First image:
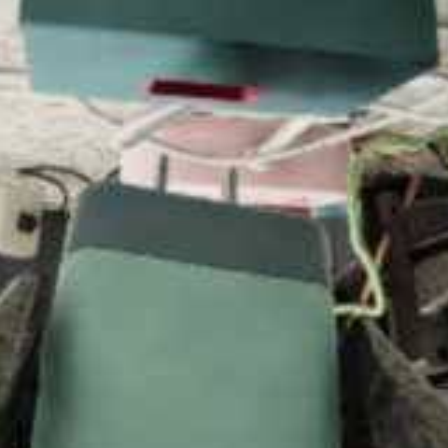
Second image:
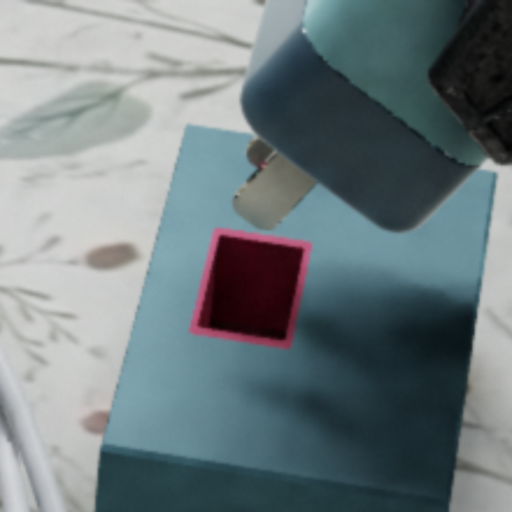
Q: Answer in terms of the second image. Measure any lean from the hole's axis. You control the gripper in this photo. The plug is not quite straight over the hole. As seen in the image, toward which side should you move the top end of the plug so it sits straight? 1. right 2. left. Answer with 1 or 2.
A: 2

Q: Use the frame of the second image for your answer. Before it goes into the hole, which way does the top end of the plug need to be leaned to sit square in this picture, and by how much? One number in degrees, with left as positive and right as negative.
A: 32°

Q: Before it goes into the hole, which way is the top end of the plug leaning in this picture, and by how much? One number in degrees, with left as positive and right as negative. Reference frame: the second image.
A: -32°

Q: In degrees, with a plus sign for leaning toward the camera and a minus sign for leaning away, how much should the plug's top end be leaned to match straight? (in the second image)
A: +5°

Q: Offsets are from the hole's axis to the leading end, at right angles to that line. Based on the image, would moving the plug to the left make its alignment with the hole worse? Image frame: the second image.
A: Yes

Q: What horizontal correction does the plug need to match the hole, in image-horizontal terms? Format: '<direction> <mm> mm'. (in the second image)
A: right 1.1 mm
